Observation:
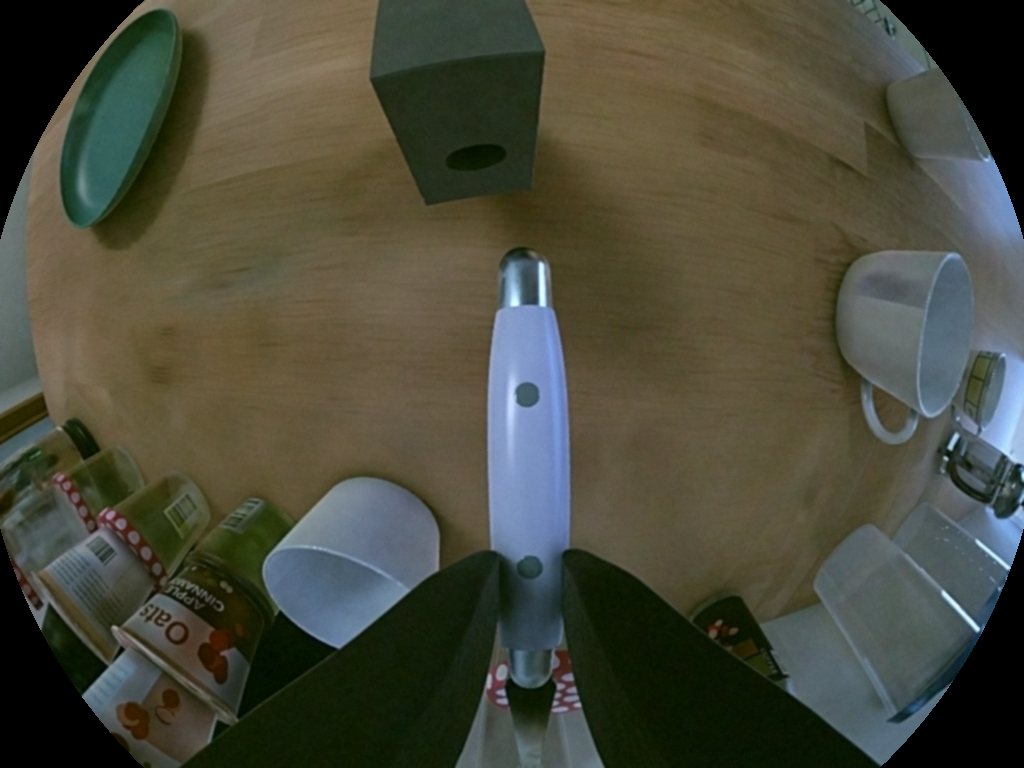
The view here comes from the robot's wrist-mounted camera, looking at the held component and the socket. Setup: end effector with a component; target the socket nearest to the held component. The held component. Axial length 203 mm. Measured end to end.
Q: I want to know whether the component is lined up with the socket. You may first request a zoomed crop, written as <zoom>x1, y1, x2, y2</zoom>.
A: <zoom>350, 20, 760, 430</zoom>
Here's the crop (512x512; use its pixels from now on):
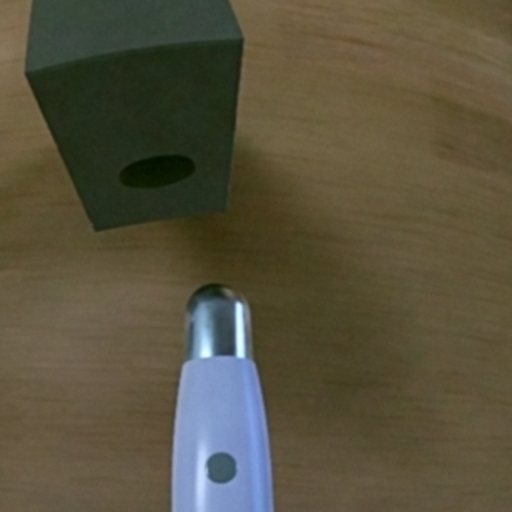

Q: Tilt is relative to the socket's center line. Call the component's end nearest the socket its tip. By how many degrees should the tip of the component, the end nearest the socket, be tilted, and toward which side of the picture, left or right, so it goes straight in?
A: 7.3° to the left
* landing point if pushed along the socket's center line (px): [191, 155]
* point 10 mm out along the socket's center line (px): [162, 205]

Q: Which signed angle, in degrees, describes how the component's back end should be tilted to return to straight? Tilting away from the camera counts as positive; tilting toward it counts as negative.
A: +11.0°

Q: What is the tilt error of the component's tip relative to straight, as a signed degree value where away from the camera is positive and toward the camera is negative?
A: +11.0°
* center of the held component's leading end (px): [216, 286]

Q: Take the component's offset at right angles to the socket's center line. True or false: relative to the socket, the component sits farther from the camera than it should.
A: False

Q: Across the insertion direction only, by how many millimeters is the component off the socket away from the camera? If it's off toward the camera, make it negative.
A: -4 mm
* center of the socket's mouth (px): [157, 172]

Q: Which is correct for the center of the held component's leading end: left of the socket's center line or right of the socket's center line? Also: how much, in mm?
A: 8 mm right

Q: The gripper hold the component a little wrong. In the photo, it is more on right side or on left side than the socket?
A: Right side
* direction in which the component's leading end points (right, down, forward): [-0.01, -0.98, 0.21]
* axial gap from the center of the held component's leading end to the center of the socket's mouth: 34 mm
